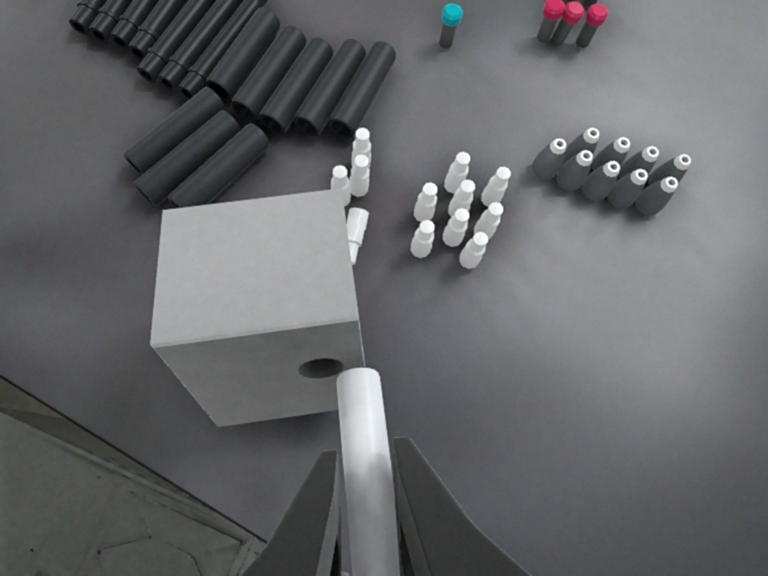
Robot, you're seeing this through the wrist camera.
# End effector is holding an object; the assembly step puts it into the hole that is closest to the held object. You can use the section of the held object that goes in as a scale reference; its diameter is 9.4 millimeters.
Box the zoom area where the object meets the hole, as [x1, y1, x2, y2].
[230, 340, 460, 570]
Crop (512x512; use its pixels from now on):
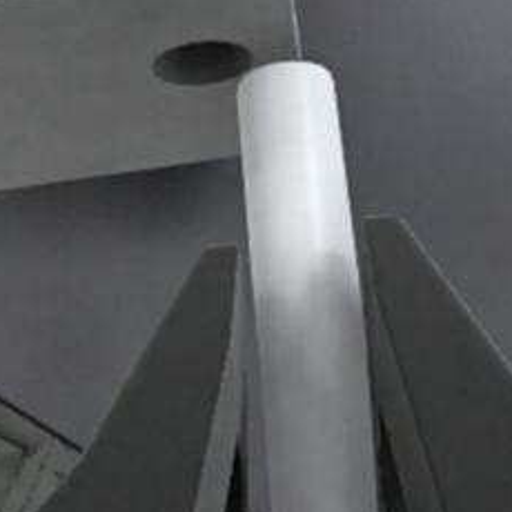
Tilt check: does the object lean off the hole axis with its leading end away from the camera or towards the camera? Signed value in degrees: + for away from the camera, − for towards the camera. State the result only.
0
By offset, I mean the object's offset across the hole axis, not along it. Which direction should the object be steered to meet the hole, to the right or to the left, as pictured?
It should be steered to the left.
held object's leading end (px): [284, 81]
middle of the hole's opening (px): [202, 63]
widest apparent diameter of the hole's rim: 103 px
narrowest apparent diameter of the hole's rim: 44 px
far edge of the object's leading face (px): [285, 101]
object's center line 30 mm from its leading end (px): [318, 403]
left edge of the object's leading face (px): [236, 86]
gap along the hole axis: 3 mm
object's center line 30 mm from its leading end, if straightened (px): [324, 402]
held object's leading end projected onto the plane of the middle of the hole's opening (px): [281, 55]
